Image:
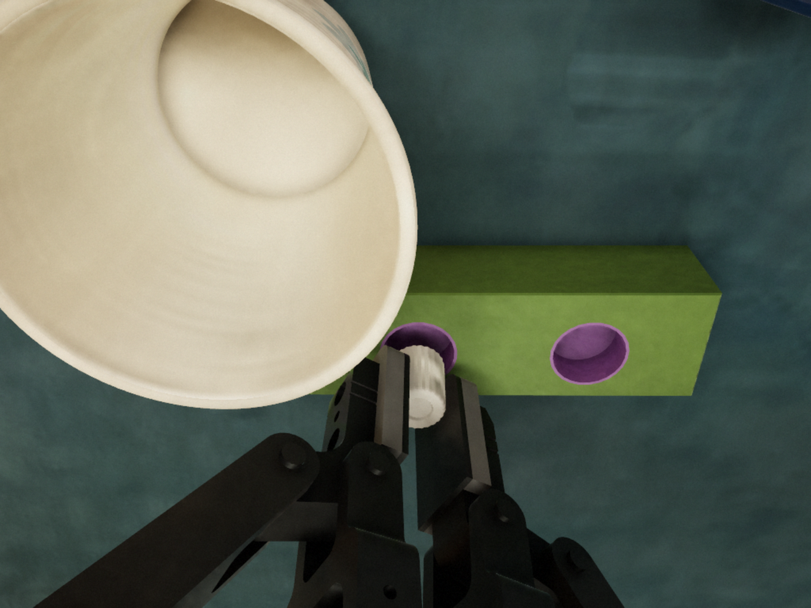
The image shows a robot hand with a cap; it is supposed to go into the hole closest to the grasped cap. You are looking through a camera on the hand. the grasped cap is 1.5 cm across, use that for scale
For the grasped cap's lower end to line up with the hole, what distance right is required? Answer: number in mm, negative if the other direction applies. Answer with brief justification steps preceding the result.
Leading end at (417,366), hole at (418,354)
Gap along the axis ≈ 2.6 mm
Pushed straight in, it lands at (417,360)
Its miss has a component of 1.1 px left
Scale that way ≈ 3.55 px/mm
Offset = 1.1 / 3.55 = 0.3 mm
Answer: 0.3
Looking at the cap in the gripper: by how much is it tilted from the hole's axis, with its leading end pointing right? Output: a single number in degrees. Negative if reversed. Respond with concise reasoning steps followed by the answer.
Leading end at (417,366)
10 mm back along its center line: (417,389)
If it were straight, that would be at (417,389)
The difference has a component of 0.7 px right
At about 3.75 px/mm, that's 0.7 / 3.75 = 0.2 mm
Its back end leans asin(0.2 / 10) = 1° that way, so its leading end points left
Answer: -1
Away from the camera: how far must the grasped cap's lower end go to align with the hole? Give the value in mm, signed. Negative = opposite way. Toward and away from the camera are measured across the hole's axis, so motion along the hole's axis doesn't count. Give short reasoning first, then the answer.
Leading end at (417,366), hole at (418,354)
Gap along the axis ≈ 2.6 mm
Pushed straight in, it lands at (417,360)
Its miss has a component of 6.0 px farther from the camera
Scale that way ≈ 2.82 px/mm
Offset = 6.0 / 2.82 = 2.1 mm
Answer: -2.1
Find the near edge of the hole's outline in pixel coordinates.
(418,324)
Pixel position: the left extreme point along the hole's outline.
(382,354)
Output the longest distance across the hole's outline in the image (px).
72
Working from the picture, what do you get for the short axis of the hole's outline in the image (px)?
57
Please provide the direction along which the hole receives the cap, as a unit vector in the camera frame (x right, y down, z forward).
[0.02, -0.54, 0.84]
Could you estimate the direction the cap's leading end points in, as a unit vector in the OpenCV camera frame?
[0.00, -0.55, 0.84]
